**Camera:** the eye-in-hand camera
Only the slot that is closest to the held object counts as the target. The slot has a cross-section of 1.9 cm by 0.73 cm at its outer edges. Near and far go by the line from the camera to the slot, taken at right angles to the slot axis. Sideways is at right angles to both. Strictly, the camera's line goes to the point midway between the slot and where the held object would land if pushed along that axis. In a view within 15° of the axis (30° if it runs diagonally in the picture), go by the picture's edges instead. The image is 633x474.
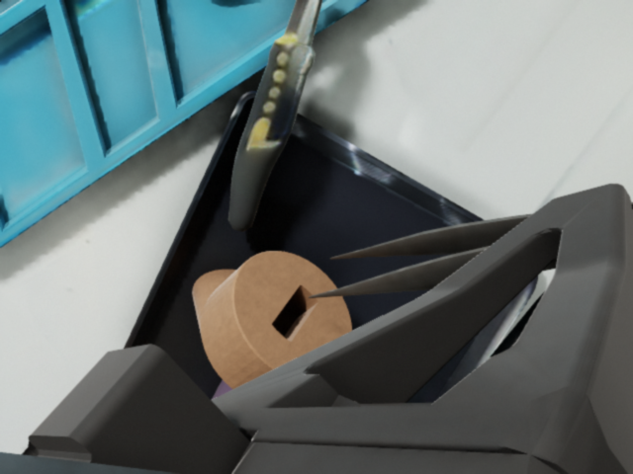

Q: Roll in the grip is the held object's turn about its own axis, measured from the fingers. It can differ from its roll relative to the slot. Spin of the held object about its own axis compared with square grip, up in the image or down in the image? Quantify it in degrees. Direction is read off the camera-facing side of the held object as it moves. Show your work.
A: Across its leading end, its midline runs from (308, 297) to (330, 258)
Square in the fingers, that would run from (305, 294) to (333, 261)
So it's rolled about 10° down in the image
Answer: 10 degrees down
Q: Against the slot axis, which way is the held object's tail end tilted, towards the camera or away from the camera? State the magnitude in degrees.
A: 15 degrees towards
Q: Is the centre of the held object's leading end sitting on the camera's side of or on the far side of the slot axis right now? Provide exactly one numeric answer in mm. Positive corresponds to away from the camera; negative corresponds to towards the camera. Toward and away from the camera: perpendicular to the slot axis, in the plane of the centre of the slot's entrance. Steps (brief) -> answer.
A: Leading end at (319, 277), slot at (295, 312)
Gap along the axis ≈ 11.6 mm
Pushed straight in, it lands at (296, 296)
Its miss has a component of 11.1 px away from the camera
Scale that way ≈ 2.56 px/mm
Offset = 11.1 / 2.56 = 4.3 mm
Answer: 4.3
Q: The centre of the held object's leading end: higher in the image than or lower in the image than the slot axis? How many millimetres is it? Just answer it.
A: 3.5 mm higher
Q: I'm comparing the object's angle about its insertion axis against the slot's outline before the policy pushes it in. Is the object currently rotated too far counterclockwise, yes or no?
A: Yes.
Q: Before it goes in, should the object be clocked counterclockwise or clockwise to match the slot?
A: clockwise
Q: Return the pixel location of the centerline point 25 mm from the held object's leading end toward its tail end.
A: (377, 268)
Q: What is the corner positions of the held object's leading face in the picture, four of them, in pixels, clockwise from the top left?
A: (329, 257), (331, 258), (309, 298), (307, 297)
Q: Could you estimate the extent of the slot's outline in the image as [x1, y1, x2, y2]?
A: [271, 284, 318, 342]
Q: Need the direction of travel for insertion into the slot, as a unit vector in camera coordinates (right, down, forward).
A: [-0.56, 0.49, 0.67]
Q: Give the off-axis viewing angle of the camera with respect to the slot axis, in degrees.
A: 43
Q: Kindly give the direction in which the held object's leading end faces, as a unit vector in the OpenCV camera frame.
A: [-0.57, 0.14, 0.81]
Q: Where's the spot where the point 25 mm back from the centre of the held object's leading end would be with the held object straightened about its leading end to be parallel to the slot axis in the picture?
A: (375, 232)
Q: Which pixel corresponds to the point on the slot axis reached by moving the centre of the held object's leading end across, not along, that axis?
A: (319, 294)
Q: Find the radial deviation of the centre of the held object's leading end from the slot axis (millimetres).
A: 5.5
